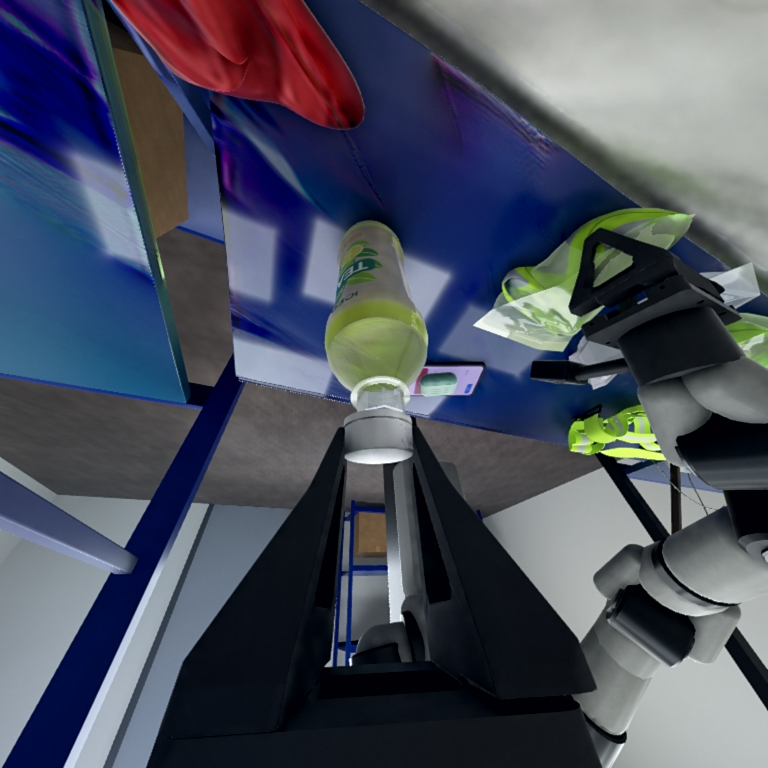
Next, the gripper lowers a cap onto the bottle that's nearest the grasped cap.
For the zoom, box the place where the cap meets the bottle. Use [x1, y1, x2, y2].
[320, 360, 440, 480]
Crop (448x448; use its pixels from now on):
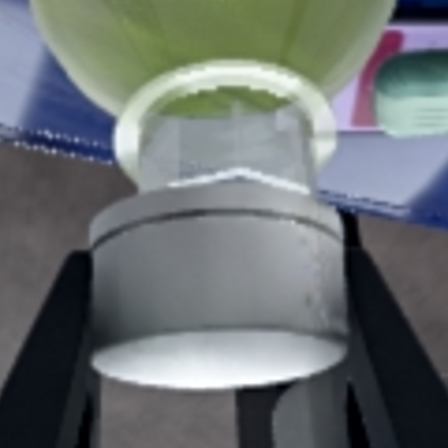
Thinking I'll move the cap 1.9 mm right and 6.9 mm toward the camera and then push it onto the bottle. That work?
Not yet. That move goes the wrong way. Swing the cap's tail end 14 deg toward the camera, pivoting on its leading end. Shift the cap 1.9 mm right and 6.9 mm away from the camera. Then guide it straight on.
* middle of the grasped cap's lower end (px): (216, 231)
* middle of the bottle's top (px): (230, 224)
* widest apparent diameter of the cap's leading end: 250 px
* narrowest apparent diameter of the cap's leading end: 88 px
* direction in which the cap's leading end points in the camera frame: [-0.04, -0.88, 0.48]
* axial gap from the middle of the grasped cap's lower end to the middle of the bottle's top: 5.6 mm
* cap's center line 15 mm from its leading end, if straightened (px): (220, 343)
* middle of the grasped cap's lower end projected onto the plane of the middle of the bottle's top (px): (214, 194)
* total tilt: 14 deg
